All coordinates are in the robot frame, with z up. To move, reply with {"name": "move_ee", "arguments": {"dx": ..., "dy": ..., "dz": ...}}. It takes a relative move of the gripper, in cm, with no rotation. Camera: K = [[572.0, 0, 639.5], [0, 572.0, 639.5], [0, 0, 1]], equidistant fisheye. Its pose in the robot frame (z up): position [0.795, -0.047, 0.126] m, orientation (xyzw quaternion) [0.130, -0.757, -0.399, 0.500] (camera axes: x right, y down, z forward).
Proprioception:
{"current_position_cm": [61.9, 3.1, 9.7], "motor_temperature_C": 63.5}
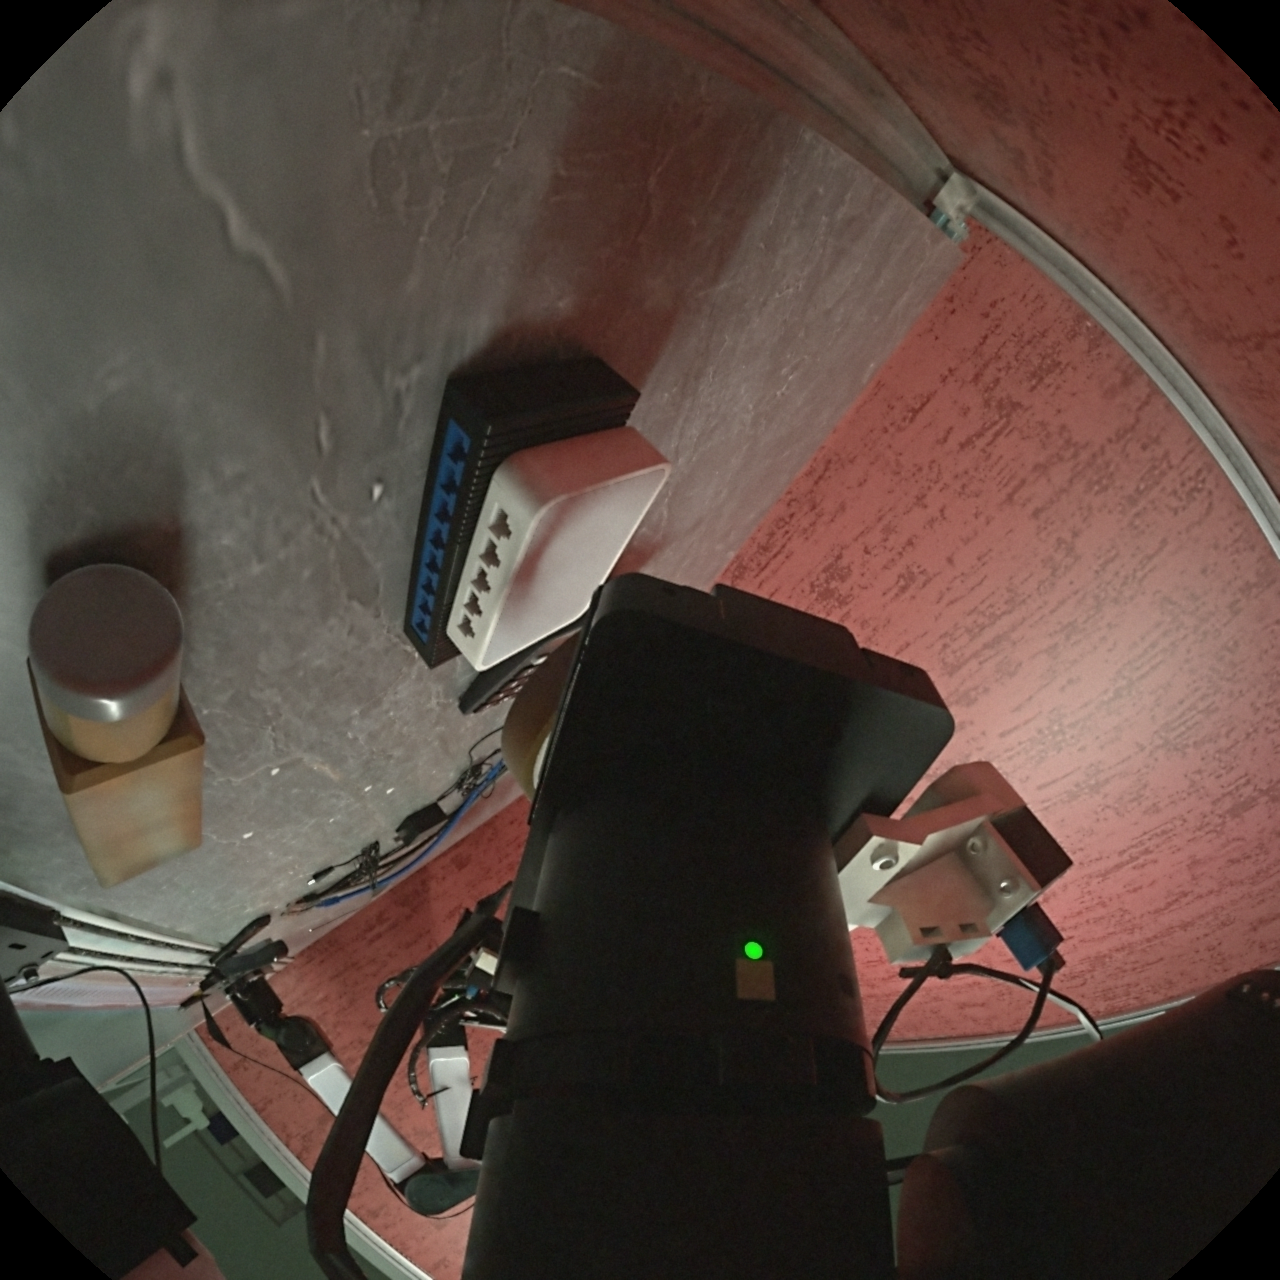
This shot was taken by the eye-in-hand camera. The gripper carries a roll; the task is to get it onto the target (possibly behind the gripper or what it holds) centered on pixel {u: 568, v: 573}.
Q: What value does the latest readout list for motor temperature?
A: 63.5 C

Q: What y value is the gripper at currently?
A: 3.1

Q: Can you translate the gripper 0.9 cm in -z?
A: {"name": "move_ee", "arguments": {"dx": 0.0, "dy": 0.0, "dz": -0.9}}

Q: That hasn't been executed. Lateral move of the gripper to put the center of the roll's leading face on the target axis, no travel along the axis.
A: {"name": "move_ee", "arguments": {"dx": -1.0, "dy": -1.6, "dz": 0.0}}
